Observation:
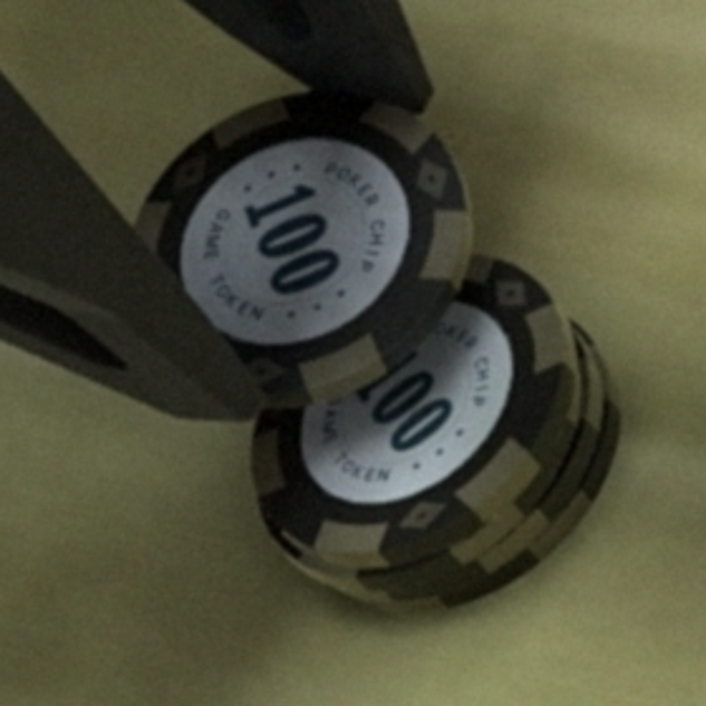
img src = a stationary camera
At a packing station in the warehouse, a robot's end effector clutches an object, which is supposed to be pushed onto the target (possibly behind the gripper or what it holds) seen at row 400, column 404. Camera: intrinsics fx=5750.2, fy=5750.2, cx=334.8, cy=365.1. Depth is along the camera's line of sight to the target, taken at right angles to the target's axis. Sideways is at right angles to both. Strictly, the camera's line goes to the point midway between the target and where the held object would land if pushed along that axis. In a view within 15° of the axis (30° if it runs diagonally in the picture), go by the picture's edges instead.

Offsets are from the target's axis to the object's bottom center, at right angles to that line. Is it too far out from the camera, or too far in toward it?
Too far out from the camera, 16.7 mm.

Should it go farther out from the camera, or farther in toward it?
Farther in toward the camera, 16.7 mm.

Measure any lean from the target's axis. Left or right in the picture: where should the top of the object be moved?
Left

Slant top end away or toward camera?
away
